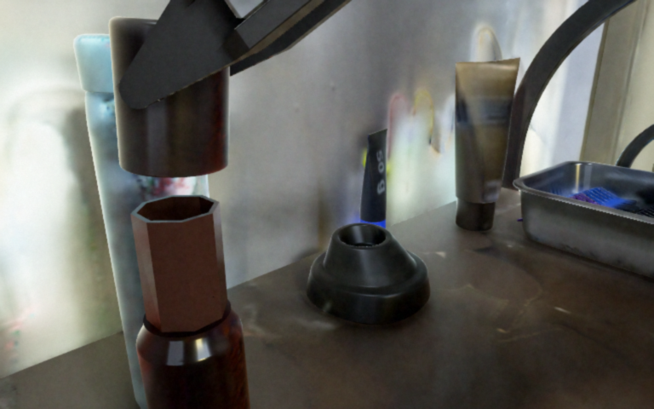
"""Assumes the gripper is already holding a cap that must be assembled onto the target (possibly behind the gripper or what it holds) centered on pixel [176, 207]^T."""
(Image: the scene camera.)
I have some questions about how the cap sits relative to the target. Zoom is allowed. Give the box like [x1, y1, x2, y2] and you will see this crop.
[60, 60, 260, 260]
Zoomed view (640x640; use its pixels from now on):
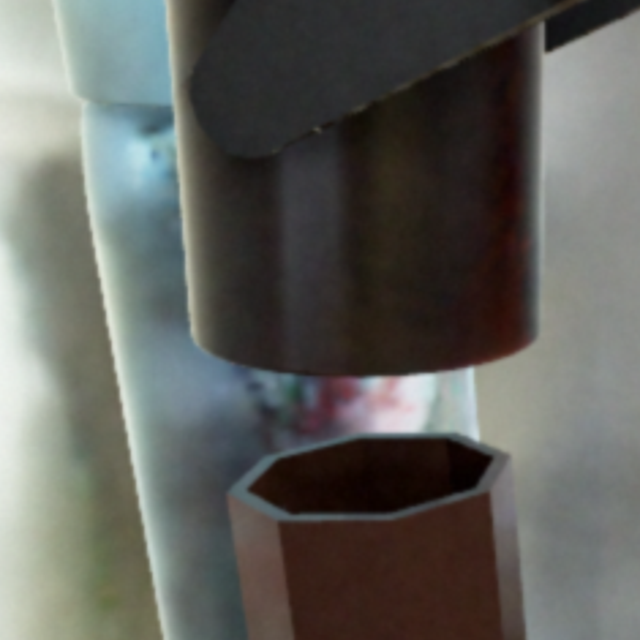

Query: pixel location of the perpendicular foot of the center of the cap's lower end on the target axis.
(358, 338)

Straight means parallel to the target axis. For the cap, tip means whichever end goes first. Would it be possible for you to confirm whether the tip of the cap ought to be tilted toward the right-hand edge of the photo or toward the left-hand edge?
It ought to be tilted toward the right-hand edge.

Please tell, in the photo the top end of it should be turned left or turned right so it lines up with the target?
left

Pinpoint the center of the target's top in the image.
(373, 472)

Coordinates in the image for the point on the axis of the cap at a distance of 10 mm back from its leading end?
(367, 216)

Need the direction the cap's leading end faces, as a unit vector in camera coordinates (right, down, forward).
[-0.06, 0.94, 0.34]

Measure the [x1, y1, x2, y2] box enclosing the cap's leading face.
[193, 290, 541, 379]

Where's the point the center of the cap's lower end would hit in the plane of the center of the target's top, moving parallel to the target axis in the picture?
(387, 463)

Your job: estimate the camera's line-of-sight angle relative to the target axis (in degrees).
71°

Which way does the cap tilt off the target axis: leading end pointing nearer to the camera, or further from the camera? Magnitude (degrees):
Further, 2°

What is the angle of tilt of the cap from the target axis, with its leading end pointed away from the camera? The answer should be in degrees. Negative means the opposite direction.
2

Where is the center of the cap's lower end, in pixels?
(373, 330)

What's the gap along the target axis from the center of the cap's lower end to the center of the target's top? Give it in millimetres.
12.3 mm

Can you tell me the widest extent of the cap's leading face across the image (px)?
349 px

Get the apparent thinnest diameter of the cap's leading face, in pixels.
89 px
